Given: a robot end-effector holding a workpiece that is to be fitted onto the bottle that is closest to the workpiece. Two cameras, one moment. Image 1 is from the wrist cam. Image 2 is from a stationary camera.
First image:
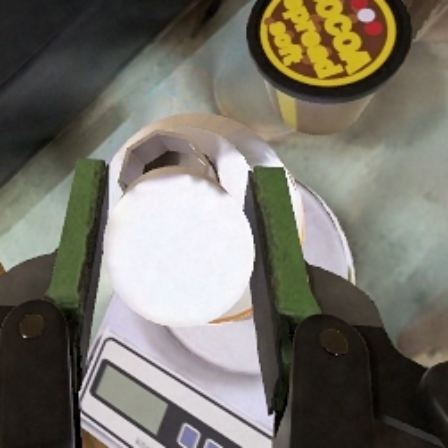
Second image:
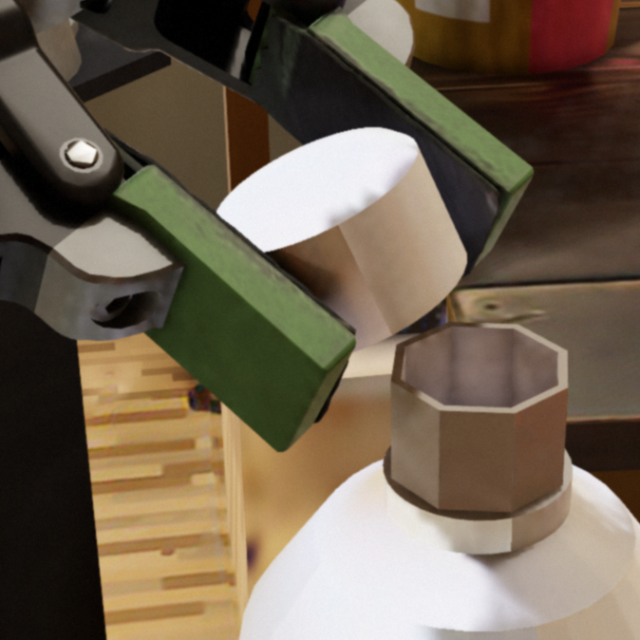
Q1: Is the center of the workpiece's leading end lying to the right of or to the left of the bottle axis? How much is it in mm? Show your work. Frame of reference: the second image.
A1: Leading end at (364, 297), bottle at (480, 365)
Gap along the axis ≈ 8.3 mm
Pushed straight on, it lands at (364, 346)
Its miss has a component of 115.7 px to the left
Scale that way ≈ 6.74 px/mm
Offset = 115.7 / 6.74 = 17.2 mm
=> Left, 17.2 mm
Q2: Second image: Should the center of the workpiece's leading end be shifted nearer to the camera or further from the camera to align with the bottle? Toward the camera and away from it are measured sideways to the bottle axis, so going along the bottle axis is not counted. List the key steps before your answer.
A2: The second image: leading end at (364, 297), bottle at (480, 365)
The first image: leading end at (176, 230), bottle at (163, 173)
Let g be the gap along the axis, d the offset away from the second image's camera, and s the offset to the right in the second image
s ≈ -17.2 mm
In the second image it looks 9.6 mm out along the axis: 0.86 g + 0.51 d + 0.02 s = 9.6
In the first image it looks -7.2 mm across the axis (right is positive): -0.99 d + 0.11 s = -7.2
Solving: g = 8.4 mm, d = 5.4 mm
=> Nearer
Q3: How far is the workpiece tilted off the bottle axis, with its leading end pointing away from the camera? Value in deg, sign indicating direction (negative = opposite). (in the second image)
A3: -2
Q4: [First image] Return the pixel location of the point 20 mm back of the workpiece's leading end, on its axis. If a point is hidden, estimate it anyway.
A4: (177, 251)
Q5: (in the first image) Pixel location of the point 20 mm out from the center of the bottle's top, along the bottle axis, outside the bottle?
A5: (145, 154)
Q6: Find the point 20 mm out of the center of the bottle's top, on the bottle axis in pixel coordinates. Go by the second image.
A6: (483, 244)
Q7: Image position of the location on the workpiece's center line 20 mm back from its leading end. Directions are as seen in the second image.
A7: (307, 182)
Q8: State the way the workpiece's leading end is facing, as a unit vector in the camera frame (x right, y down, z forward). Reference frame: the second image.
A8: [0.39, 0.81, 0.43]
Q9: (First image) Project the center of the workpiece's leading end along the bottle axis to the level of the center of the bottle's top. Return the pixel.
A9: (182, 235)
